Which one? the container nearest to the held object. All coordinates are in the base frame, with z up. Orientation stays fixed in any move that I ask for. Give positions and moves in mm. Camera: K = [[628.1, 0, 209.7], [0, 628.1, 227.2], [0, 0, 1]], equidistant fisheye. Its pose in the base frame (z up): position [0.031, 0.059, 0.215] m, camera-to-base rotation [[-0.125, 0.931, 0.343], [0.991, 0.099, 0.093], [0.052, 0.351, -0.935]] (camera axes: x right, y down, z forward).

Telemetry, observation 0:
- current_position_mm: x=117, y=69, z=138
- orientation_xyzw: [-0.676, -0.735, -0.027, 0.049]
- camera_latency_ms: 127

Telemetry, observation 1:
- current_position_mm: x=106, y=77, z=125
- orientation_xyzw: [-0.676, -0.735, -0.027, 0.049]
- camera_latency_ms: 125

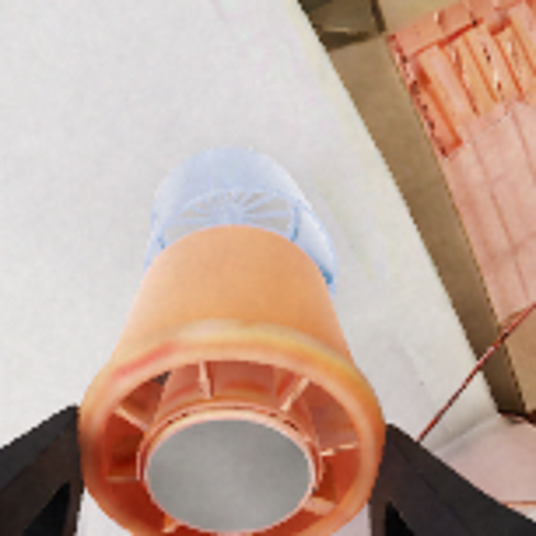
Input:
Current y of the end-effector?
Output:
77
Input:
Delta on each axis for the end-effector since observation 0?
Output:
x=-11, y=8, z=-13
